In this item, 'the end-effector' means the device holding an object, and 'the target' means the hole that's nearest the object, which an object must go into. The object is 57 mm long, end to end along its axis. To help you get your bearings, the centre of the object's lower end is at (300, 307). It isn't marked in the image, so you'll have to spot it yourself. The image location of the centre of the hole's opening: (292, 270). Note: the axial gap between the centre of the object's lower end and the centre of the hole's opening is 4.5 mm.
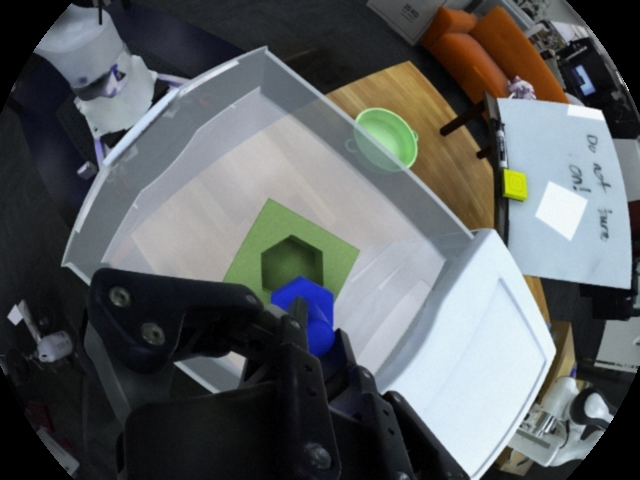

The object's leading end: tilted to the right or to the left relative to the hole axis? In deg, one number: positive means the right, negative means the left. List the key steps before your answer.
Leading end at (300, 307)
50 mm back along its center line: (312, 335)
If it were straight, that would be at (316, 325)
The difference has a component of 3.8 px to the left
At about 1.81 px/mm, that's 3.8 / 1.81 = 2.1 mm
Its rear end leans asin(2.1 / 50) = 2° that way, so its leading end points to the right
Answer: 2
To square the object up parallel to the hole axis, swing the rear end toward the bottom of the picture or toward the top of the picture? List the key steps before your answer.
Leading end at (300, 307)
50 mm back along its center line: (312, 335)
If it were straight, that would be at (316, 325)
The difference has a component of 9.9 px toward the bottom of the picture
At about 1.73 px/mm, that's 9.9 / 1.73 = 5.7 mm
Its rear end leans asin(5.7 / 50) = 7° that way, so its leading end points toward the top of the picture
Answer: Up
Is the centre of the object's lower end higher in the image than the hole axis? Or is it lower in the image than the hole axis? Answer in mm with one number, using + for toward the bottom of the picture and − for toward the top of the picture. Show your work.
Leading end at (300, 307), hole at (292, 270)
Gap along the axis ≈ 4.5 mm
Pushed straight in, it lands at (299, 306)
Its miss has a component of 36.5 px toward the bottom of the picture
Scale that way ≈ 1.31 px/mm
Offset = 36.5 / 1.31 = 27.9 mm
Answer: 27.9
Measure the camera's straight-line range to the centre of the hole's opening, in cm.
17.8 cm
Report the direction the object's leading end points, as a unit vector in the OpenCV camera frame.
[-0.20, -0.03, 0.98]
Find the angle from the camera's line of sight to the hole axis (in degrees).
8 degrees
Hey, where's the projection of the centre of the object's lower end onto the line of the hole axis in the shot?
(293, 270)
